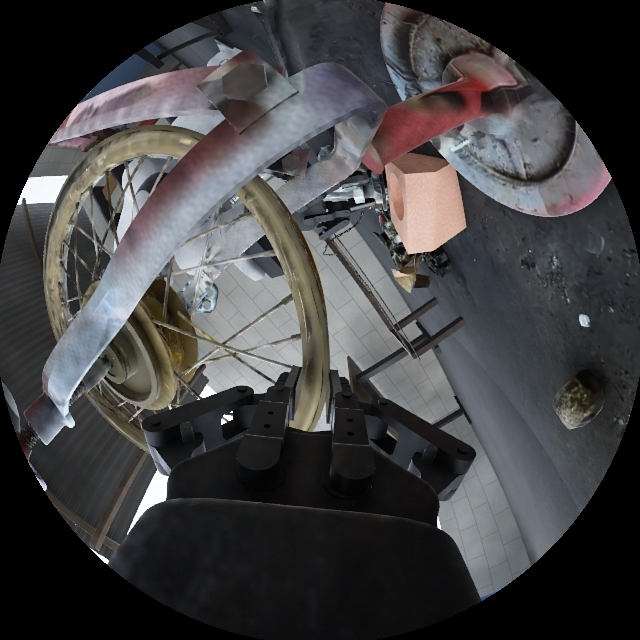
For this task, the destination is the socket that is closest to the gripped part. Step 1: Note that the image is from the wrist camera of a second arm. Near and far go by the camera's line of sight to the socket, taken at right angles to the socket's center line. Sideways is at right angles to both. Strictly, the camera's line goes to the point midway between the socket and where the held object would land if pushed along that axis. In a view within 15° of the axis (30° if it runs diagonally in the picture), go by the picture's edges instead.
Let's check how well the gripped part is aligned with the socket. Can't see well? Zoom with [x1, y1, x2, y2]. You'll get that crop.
[320, 100, 450, 230]
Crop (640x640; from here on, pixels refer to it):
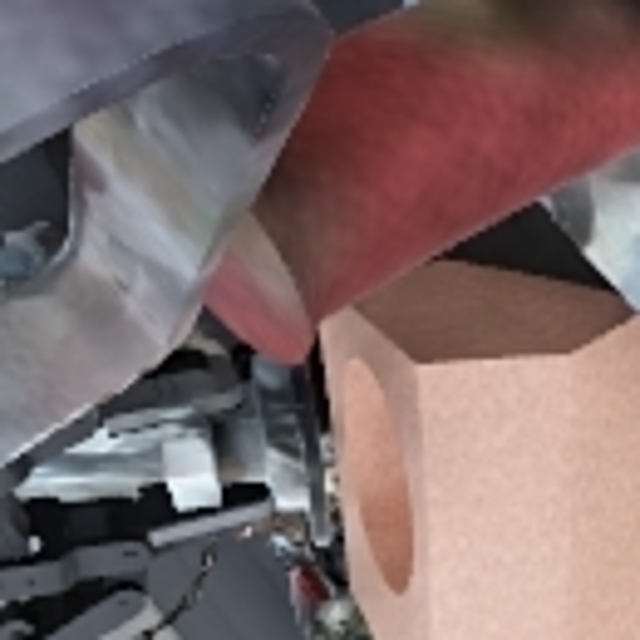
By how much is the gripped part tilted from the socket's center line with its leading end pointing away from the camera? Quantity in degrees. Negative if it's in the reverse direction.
-8
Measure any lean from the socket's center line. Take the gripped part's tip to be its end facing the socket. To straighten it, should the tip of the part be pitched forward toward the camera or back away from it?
The tip should be pitched back away from the camera.
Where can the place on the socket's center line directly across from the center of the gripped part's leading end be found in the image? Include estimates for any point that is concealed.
[316, 484]
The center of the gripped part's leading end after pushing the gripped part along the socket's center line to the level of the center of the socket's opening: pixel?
[377, 418]
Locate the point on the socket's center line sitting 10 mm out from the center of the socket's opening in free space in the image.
[344, 481]
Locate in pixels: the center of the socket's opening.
[376, 477]
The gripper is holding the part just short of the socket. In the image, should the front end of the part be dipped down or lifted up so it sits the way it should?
up
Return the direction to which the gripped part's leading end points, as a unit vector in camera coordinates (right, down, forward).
[0.95, -0.03, -0.31]
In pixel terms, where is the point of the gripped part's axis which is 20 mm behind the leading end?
[244, 433]
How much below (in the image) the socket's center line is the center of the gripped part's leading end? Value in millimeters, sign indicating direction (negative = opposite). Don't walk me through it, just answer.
-17.4
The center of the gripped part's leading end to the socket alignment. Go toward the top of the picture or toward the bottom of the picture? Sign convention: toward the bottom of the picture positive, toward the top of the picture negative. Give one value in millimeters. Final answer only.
17.4
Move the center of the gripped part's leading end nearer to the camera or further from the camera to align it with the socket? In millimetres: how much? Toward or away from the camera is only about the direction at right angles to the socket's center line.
Unclear from this view: probably between 13.0 mm further and 40.0 mm further. I'd look again from closer, or from another side.
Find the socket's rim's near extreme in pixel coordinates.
[406, 476]
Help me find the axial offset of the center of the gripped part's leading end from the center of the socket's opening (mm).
18.7
